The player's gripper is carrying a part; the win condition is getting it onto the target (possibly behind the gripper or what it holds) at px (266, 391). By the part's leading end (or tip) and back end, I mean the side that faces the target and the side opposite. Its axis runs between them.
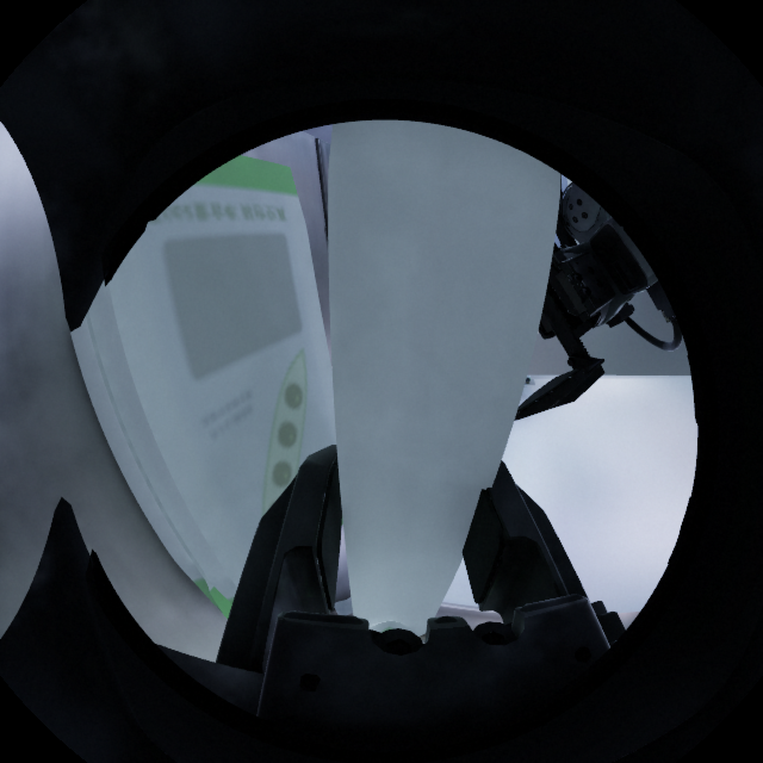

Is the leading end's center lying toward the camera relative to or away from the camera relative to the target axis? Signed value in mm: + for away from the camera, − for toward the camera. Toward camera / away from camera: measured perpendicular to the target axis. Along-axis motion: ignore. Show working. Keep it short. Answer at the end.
Leading end at (357, 393), target at (266, 391)
Gap along the axis ≈ 56.1 mm
Pushed straight on, it lands at (256, 391)
Its miss has a component of 9.7 px toward the camera
Scale that way ≈ 1.34 px/mm
Offset = 9.7 / 1.34 = 7.2 mm
=> -7.2

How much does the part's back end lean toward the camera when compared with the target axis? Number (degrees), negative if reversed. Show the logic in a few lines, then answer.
If it were straight, the part would be seen about 63° from end-on
It's seen about 87° from end-on
Its back end leans 87 - 63 = 24° away from the camera, so its leading end points toward the camera
=> -24

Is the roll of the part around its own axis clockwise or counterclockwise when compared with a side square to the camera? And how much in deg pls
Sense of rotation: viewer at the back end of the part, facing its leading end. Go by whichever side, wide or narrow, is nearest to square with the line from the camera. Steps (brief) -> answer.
Across its leading end, its midline runs from (359, 144) to (360, 526)
Square to the camera, that would run from (365, 192) to (355, 594)
So it's rolled about 33° counterclockwise
=> counterclockwise, 33°

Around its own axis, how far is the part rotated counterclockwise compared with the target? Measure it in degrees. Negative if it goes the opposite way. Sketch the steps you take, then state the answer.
Across its leading end, its midline runs from (359, 144) to (360, 526)
Matched to the target, that would run from (361, 153) to (359, 545)
So it's rolled about 9° counterclockwise
=> +9

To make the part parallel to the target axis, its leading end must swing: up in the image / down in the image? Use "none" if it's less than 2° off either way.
none
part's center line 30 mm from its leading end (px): (431, 394)
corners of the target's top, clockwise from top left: (99, 219), (306, 216), (353, 466), (247, 602)
